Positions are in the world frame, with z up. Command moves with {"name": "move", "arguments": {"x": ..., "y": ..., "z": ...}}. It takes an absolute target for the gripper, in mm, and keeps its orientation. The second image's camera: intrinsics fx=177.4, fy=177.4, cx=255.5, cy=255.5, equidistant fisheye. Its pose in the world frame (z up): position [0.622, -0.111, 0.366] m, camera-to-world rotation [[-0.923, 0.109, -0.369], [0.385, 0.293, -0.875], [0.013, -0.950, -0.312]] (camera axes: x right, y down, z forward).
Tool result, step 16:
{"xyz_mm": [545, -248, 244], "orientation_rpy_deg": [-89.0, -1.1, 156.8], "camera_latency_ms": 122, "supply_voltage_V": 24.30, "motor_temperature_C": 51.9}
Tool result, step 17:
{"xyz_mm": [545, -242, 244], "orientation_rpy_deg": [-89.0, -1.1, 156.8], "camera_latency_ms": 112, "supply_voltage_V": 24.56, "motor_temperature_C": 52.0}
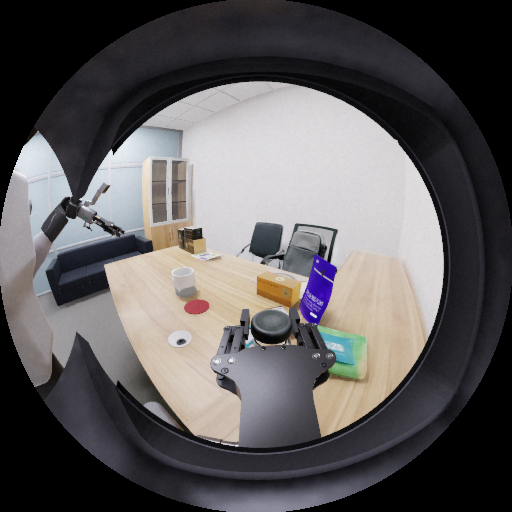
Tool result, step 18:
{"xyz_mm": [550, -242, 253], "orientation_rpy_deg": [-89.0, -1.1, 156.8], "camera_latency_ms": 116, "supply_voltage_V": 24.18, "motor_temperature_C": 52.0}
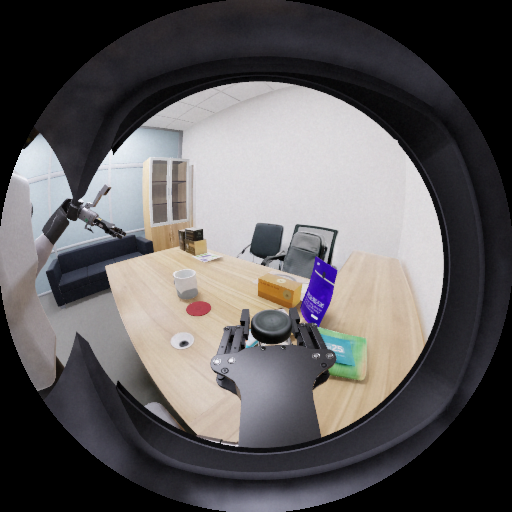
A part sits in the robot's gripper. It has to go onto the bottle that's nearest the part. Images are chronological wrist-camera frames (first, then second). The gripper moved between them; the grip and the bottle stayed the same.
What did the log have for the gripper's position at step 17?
[545, -242, 244]
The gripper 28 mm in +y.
{"name": "move", "arguments": {"x": 550, "y": -214, "z": 253}}
